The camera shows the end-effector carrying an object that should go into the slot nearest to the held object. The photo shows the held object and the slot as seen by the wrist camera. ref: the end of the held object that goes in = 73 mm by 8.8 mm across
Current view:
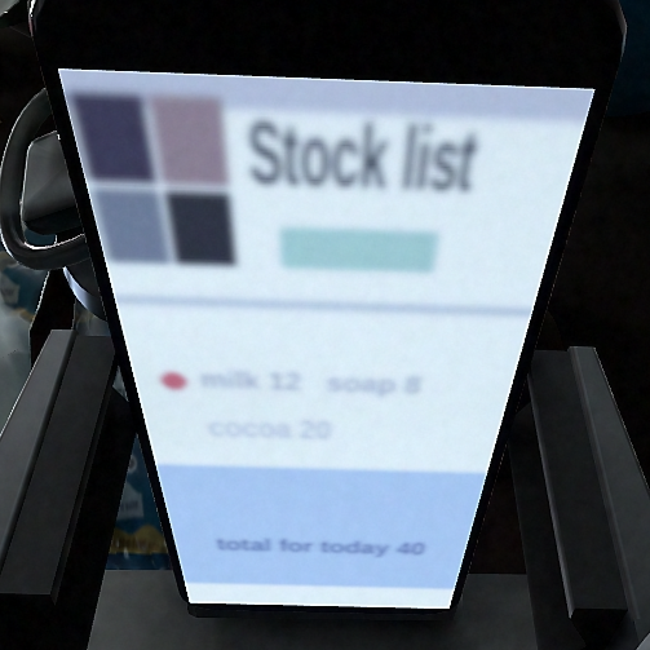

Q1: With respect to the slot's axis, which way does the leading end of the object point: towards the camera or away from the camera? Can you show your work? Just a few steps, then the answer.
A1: If it were straight, the object would be seen about 25° from end-on
It's seen about 29° from end-on
Its rear end leans 29 - 25 = 4° away from the camera, so its leading end points towards the camera
So: Towards
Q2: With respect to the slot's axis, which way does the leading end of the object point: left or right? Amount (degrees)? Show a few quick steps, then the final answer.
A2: Leading end at (320, 601)
50 mm back along its center line: (322, 491)
If it were straight, that would be at (320, 503)
The difference has a component of 1.5 px right
At about 4.59 px/mm, that's 1.5 / 4.59 = 0.3 mm
Its rear end leans asin(0.3 / 50) = 0° that way
So: 0°
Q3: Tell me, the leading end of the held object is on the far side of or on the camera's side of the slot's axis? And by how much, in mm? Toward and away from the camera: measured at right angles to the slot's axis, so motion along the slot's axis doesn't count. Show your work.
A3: Leading end at (320, 601), slot at (326, 601)
Gap along the axis ≈ 3.3 mm
Pushed straight in, it lands at (320, 606)
Its miss has a component of 5.3 px towards the camera
Scale that way ≈ 3.38 px/mm
Offset = 5.3 / 3.38 = 1.6 mm
So: Camera's side, 1.6 mm
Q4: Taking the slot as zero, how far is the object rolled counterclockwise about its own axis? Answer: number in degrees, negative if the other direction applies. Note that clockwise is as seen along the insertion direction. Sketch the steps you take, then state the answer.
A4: Across its leading end, its midline runs from (196, 598) to (442, 604)
Matched to the slot, that would run from (196, 599) to (442, 603)
So it's rolled about 1° clockwise
So: -1
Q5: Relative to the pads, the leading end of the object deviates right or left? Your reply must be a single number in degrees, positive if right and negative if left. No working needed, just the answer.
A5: 0
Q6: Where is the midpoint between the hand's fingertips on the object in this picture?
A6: (325, 345)
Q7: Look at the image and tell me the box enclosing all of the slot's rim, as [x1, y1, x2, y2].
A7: [186, 582, 464, 620]
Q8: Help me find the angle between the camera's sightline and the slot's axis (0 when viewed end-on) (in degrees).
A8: 25°
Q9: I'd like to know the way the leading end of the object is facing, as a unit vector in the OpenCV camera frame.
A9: [-0.03, 0.59, 0.81]
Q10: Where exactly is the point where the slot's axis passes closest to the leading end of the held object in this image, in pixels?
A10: (326, 596)
